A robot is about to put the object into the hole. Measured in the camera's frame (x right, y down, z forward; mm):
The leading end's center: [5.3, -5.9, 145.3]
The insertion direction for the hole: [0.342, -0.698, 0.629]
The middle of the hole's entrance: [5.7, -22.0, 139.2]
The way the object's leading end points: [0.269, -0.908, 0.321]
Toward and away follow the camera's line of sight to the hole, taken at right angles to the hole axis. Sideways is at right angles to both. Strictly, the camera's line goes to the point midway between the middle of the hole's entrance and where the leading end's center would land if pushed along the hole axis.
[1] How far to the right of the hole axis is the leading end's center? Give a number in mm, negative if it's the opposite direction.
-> 6.9

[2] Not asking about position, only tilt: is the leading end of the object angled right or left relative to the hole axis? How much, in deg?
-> 9 degrees left

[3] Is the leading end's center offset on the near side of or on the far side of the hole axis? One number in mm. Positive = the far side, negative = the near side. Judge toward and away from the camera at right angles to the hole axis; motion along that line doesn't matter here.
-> 13.9

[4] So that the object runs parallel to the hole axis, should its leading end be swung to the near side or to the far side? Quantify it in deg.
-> 20 degrees to the far side
